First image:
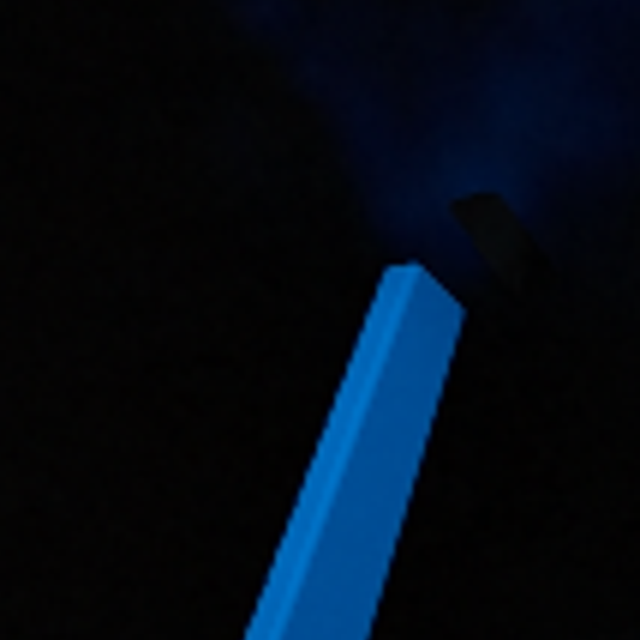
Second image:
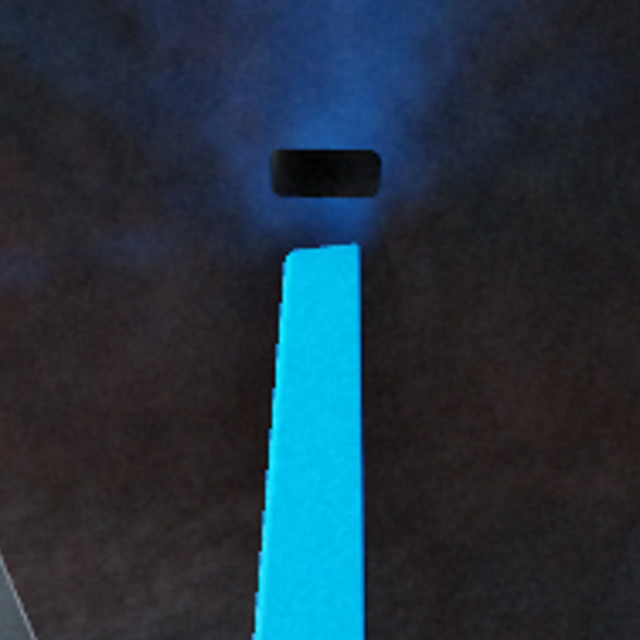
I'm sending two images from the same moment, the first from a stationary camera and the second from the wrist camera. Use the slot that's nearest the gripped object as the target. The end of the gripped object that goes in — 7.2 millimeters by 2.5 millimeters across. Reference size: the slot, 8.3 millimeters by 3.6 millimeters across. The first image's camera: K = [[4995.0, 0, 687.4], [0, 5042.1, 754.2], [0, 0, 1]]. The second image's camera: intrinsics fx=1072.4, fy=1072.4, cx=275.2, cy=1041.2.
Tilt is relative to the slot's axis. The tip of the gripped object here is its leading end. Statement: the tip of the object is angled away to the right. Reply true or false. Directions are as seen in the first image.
true
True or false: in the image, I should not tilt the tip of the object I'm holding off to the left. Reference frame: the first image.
False
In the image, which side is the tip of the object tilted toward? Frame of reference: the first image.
Right
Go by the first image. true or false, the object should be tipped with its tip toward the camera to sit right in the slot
false
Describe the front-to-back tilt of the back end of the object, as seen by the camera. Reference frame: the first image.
Leaning away from the camera
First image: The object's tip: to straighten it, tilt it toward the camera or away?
Away, by 4°.
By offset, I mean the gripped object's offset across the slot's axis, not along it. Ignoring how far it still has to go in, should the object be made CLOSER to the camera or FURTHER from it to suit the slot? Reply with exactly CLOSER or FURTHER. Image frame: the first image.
CLOSER
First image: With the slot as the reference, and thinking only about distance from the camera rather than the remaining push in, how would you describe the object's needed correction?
Closer to the camera
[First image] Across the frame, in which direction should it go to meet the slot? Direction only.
right
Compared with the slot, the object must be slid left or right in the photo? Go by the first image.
Right
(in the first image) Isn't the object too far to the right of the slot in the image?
No
